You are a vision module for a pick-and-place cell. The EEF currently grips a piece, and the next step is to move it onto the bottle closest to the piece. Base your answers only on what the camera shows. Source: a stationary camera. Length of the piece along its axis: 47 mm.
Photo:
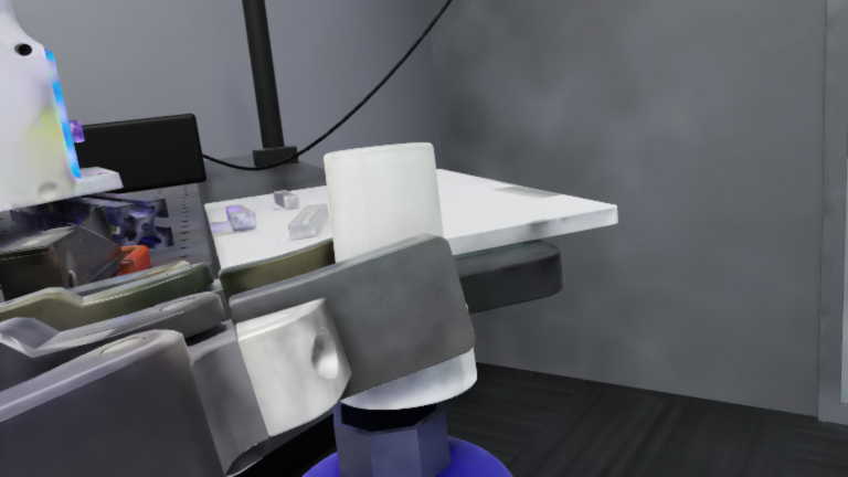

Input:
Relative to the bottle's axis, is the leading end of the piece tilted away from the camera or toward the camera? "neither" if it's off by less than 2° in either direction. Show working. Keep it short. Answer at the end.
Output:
Leading end at [405, 384]
30 mm back along its center line: [389, 235]
If it were straight, that would be at [390, 238]
The difference has a component of 3.2 px away from the camera
At about 0.99 px/mm, that's 3.2 / 0.99 = 3.2 mm
Its upper end leans asin(3.2 / 30) = 6° that way, so its leading end points toward the camera
Answer: toward
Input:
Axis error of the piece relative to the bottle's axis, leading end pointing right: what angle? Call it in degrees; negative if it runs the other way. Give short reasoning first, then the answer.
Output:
Leading end at [405, 384]
30 mm back along its center line: [389, 235]
If it were straight, that would be at [390, 238]
The difference has a component of 0.4 px left
At about 5.17 px/mm, that's 0.4 / 5.17 = 0.1 mm
Its upper end leans asin(0.1 / 30) = 0° that way
Answer: 0
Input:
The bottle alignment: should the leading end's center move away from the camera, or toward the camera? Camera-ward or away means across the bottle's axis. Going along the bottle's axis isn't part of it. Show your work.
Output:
Leading end at [405, 384], bottle at [388, 407]
Gap along the axis ≈ 3.9 mm
Pushed straight on, it lands at [407, 402]
Its miss has a component of 2.2 px away from the camera
Scale that way ≈ 2.18 px/mm
Offset = 2.2 / 2.18 = 1.0 mm
Answer: toward
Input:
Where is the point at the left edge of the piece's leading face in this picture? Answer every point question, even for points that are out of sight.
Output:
[333, 393]
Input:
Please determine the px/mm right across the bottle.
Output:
5.0
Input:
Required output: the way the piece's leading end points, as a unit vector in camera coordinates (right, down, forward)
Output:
[0.11, 0.99, 0.09]
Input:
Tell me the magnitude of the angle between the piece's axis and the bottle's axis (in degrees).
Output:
6°
